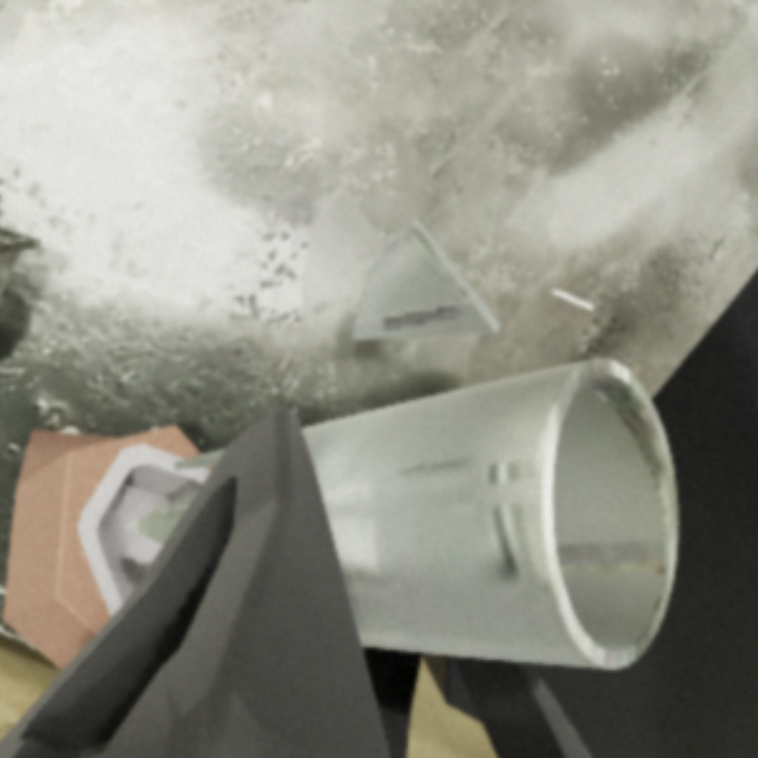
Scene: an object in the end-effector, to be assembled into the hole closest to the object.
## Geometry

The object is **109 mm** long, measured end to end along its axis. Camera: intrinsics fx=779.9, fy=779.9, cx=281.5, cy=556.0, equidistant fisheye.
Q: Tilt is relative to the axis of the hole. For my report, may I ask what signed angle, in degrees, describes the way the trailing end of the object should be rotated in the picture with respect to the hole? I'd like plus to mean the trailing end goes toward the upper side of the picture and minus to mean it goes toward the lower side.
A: +8°
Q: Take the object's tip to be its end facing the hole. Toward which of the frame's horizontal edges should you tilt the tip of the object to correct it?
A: Toward the bottom edge
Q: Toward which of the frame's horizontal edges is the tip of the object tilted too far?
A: Toward the top edge
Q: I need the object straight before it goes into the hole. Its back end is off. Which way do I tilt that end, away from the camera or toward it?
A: Away from the camera.
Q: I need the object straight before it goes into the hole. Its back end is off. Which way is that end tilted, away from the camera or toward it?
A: Toward the camera.
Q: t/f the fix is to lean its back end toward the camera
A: false
